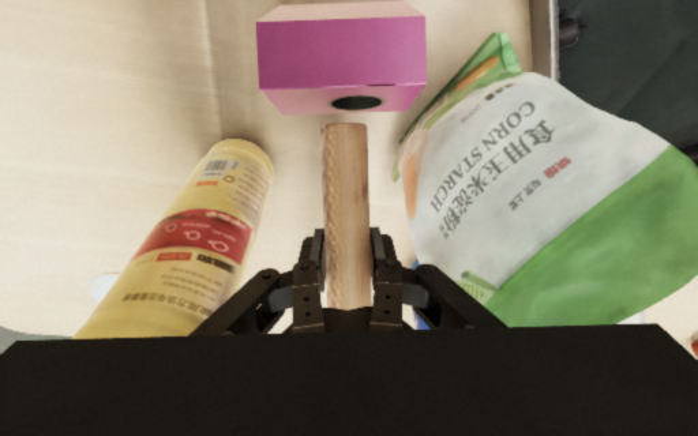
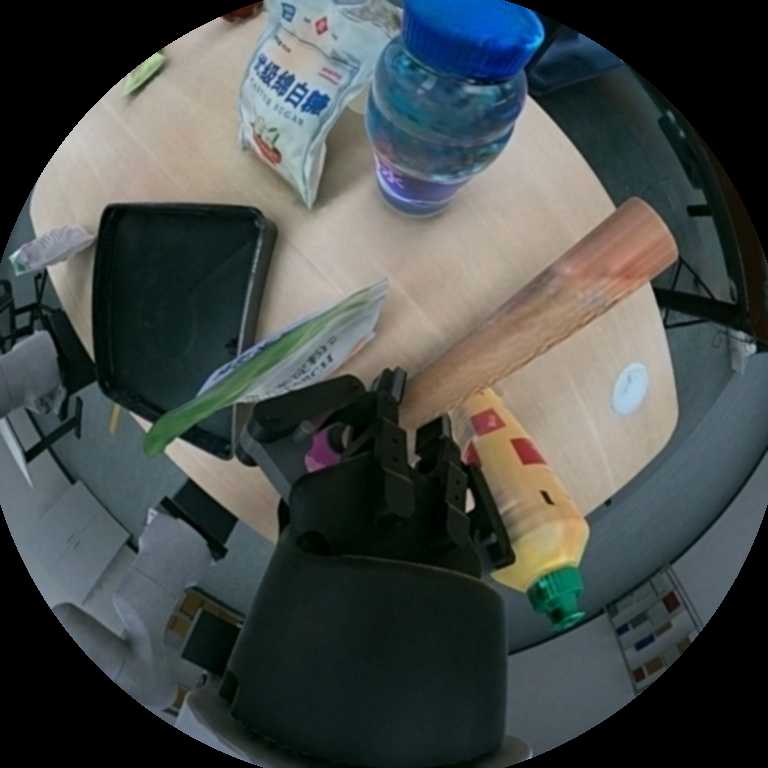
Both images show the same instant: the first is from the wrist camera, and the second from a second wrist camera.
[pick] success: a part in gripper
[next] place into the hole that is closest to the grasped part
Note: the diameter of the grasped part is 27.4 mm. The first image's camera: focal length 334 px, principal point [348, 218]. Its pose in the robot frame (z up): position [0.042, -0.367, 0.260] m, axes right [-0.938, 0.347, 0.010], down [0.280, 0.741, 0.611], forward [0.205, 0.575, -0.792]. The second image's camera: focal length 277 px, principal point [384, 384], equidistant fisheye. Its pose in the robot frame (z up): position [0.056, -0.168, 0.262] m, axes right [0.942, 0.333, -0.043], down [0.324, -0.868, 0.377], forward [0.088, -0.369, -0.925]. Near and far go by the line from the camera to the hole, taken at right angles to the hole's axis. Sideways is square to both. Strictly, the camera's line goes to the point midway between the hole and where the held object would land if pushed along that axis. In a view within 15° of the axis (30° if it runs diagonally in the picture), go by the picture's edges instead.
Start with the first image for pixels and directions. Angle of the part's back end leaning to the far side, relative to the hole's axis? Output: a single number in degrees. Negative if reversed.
4
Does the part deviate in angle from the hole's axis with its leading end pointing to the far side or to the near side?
near side
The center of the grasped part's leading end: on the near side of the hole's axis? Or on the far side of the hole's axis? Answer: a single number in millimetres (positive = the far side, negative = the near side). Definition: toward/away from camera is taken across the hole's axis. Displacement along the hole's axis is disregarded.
-0.9
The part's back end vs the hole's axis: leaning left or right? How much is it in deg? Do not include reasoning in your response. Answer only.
0°
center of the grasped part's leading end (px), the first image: [343, 125]
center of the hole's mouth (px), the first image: [356, 103]
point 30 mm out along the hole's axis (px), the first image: [358, 156]
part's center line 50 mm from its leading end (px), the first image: [346, 211]
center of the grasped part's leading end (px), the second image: [357, 440]
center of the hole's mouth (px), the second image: [344, 438]
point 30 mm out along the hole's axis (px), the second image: [358, 429]
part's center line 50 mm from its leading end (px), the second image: [389, 419]
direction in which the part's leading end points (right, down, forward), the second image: [-0.51, 0.44, 0.74]
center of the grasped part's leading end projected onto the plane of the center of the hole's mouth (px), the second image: [351, 444]
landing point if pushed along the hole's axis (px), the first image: [342, 103]
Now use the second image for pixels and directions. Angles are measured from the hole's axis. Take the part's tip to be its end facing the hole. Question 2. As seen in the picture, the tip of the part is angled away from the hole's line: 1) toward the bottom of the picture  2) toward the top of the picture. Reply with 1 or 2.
1
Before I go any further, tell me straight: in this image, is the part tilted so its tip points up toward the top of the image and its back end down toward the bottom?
No
